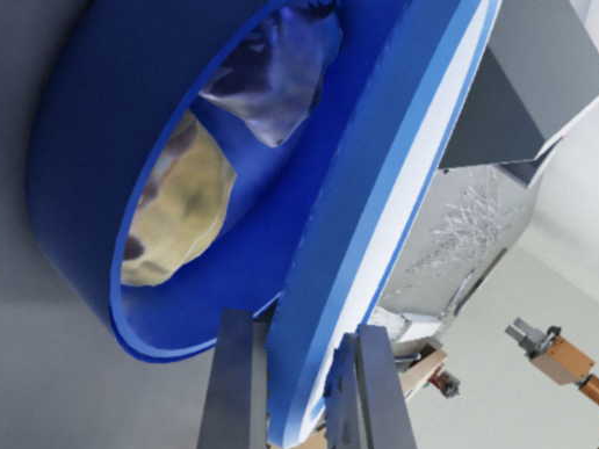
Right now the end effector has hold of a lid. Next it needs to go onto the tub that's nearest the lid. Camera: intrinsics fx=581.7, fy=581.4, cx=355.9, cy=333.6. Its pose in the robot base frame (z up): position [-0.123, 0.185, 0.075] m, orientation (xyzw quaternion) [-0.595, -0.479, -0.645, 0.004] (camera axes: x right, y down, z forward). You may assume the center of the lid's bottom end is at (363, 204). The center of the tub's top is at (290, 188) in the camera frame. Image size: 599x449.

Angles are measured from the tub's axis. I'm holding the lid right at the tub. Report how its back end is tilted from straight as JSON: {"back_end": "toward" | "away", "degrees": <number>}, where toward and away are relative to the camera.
{"back_end": "away", "degrees": 9}
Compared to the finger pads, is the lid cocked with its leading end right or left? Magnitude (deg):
65 deg left
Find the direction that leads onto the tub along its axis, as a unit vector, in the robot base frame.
[0.00, 0.00, -1.00]
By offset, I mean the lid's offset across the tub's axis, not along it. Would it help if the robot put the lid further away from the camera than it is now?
Yes
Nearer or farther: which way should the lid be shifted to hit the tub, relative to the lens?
Farther
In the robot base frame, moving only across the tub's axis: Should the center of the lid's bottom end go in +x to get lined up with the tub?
Yes
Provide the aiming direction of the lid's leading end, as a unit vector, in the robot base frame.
[0.06, -0.26, -0.96]
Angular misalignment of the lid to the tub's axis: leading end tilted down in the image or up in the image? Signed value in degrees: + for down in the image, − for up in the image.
13
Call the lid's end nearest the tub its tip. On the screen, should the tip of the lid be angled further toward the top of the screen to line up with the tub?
Yes
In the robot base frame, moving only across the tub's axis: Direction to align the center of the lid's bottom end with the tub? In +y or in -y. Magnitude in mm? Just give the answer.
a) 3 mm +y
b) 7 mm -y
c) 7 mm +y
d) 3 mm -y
d
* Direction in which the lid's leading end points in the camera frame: [-0.91, -0.41, 0.04]
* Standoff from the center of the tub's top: 15 mm
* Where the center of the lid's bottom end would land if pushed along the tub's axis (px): (305, 161)
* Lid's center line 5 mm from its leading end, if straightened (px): (382, 219)
